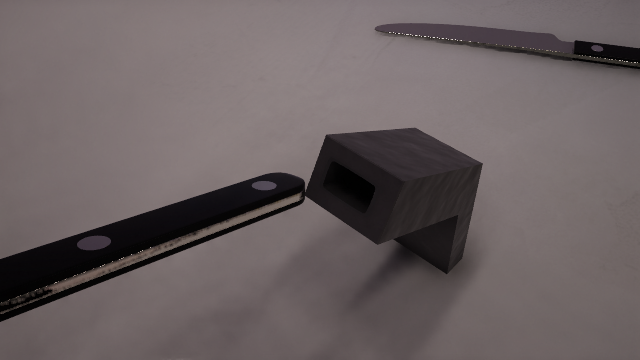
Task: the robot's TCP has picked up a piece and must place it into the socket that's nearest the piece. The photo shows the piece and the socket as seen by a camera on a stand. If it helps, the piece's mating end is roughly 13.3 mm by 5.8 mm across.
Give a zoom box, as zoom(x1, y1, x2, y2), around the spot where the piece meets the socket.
zoom(150, 70, 440, 360)
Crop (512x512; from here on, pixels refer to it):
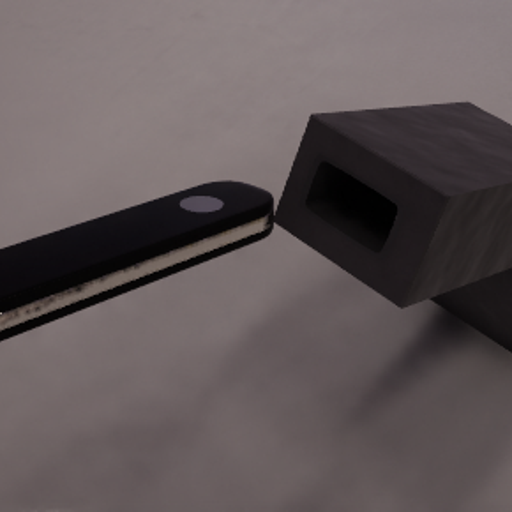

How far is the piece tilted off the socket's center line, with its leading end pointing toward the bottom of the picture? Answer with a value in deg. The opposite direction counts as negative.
-7

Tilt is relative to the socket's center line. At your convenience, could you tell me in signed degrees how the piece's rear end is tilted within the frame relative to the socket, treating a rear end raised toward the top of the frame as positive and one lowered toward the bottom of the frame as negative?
-7°

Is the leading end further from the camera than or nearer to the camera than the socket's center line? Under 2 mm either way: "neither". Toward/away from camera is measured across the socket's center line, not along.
further

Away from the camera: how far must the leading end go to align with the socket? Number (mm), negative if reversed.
-5

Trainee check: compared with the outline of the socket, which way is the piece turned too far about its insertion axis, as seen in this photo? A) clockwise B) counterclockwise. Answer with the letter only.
B

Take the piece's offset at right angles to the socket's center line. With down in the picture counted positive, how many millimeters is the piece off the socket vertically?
-3 mm

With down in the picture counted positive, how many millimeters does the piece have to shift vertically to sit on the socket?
3 mm

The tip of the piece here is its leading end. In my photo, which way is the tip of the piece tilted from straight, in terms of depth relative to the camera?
Toward the camera

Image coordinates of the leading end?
(260, 201)

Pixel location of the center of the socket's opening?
(350, 206)

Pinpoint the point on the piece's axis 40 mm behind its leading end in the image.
(41, 278)

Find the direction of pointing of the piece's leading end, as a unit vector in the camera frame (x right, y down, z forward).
[0.67, -0.24, 0.71]

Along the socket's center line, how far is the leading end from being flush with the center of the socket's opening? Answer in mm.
16 mm

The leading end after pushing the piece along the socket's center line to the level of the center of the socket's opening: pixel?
(321, 190)

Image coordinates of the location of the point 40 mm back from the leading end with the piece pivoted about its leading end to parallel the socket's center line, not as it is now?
(55, 238)
